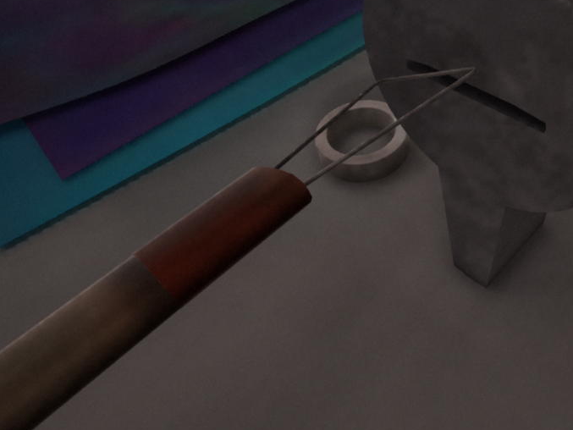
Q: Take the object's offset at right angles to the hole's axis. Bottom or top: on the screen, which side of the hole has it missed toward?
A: top

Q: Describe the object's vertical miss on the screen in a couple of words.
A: Too far up

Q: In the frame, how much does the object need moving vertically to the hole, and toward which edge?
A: 11.1 mm, toward the bottom edge

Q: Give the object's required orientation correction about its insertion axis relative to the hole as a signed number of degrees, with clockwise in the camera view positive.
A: 29°

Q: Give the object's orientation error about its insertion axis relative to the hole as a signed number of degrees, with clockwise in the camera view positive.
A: -29°

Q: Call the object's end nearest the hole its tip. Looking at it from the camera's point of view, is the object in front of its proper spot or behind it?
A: behind

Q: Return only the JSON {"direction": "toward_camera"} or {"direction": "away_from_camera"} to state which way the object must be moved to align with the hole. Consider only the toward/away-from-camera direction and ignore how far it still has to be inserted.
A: {"direction": "toward_camera"}
